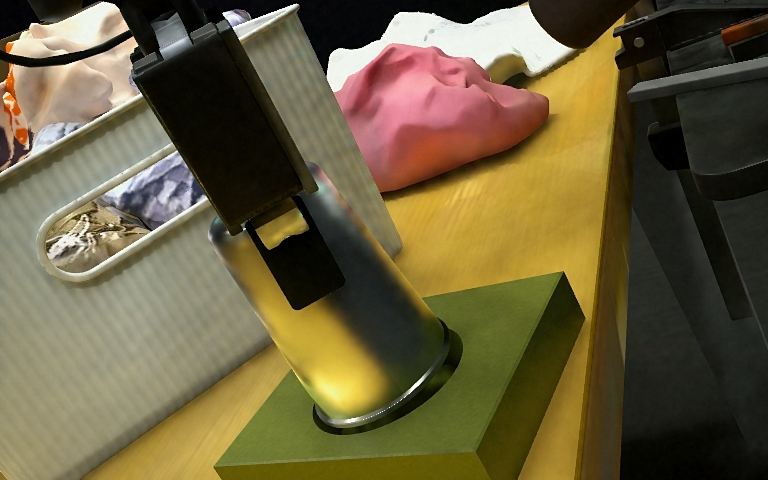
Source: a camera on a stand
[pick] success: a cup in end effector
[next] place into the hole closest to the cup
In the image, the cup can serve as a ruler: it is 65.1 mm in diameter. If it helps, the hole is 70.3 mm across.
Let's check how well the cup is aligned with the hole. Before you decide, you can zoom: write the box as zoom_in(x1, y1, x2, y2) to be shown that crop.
zoom_in(240, 200, 520, 480)
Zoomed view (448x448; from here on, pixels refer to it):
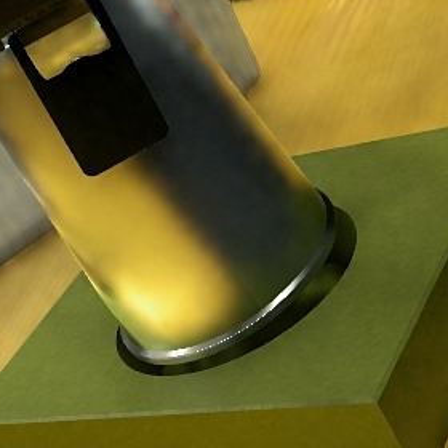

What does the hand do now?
Swing the cup's top 5° right, pivoting on its leading end. Then slide it straight in.
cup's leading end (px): [228, 271]
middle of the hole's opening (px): [234, 283]
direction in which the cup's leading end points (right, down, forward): [0.51, 0.78, 0.36]
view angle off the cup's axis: 62°
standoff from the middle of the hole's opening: 4 mm
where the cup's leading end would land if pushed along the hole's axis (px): [234, 282]
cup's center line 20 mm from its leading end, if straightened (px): [193, 211]
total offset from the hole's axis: 0 mm
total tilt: 5°
